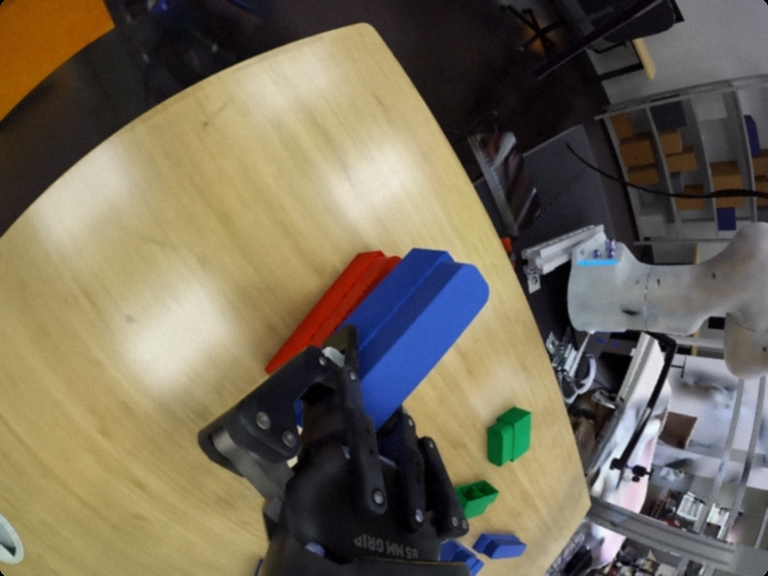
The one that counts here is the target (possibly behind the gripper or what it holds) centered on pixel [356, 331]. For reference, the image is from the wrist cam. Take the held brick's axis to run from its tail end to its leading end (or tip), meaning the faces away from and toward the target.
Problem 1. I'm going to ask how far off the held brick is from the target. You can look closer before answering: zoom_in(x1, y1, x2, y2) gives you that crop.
zoom_in(260, 110, 550, 400)
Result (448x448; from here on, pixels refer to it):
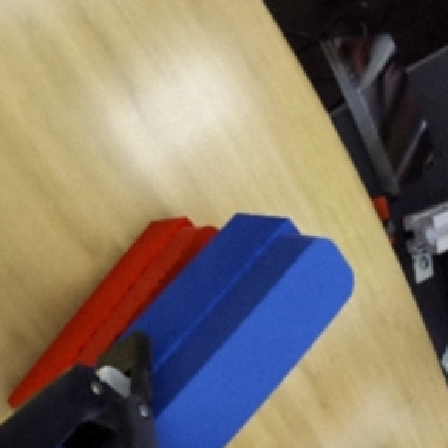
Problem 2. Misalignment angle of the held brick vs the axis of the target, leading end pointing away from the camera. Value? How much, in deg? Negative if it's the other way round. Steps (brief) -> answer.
Leading end at (160, 344)
50 mm back along its center line: (216, 385)
If it were straight, that would be at (229, 366)
The difference has a component of 5.9 px toward the camera
At about 2.4 px/mm, that's 5.9 / 2.4 = 2.5 mm
Its tail end leans asin(2.5 / 50) = 3° that way, so its leading end points away from the camera
=> 3
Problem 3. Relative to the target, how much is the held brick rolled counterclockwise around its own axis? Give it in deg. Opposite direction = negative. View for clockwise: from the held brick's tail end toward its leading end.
-1
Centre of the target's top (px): (148, 341)
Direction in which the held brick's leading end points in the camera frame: [-0.42, -0.15, 0.89]
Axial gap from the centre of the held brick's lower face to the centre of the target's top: 10.9 mm
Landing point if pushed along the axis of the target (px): (148, 340)
